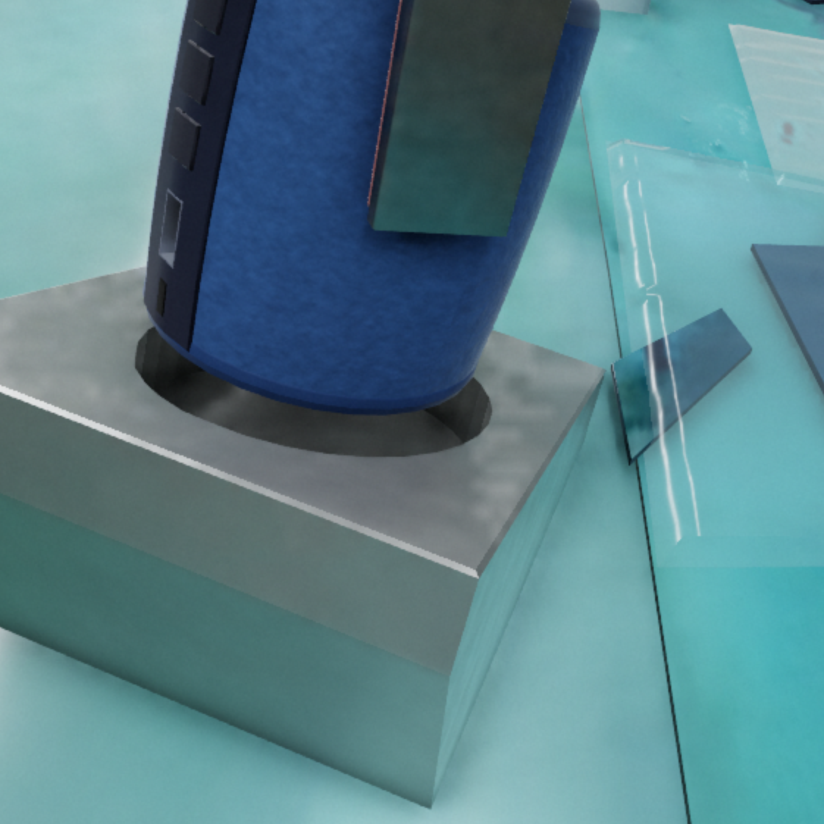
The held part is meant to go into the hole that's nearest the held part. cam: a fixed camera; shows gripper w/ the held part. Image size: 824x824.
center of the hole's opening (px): (324, 371)
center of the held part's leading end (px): (319, 324)
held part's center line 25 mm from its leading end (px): (345, 226)
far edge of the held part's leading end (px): (334, 263)
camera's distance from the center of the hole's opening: 19.8 cm
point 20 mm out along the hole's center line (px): (342, 287)
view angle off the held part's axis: 63°
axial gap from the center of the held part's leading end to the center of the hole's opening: 6.8 mm
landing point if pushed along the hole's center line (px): (313, 351)
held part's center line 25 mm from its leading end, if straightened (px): (340, 220)

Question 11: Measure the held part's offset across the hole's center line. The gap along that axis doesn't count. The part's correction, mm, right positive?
3.2 mm

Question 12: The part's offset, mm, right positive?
-3.2 mm

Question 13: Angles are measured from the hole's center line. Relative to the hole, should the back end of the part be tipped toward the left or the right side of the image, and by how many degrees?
Toward the left side, 3 degrees

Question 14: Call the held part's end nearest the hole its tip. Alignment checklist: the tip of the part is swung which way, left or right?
left

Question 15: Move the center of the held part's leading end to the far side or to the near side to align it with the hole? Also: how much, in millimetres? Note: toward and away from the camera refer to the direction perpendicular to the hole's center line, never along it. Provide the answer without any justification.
near side, 10.8 mm

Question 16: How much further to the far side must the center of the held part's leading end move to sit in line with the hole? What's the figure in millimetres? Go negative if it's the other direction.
-10.8

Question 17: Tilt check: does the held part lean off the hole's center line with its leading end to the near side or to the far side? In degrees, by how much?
far side, 8°

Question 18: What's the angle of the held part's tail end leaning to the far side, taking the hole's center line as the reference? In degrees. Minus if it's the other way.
-8
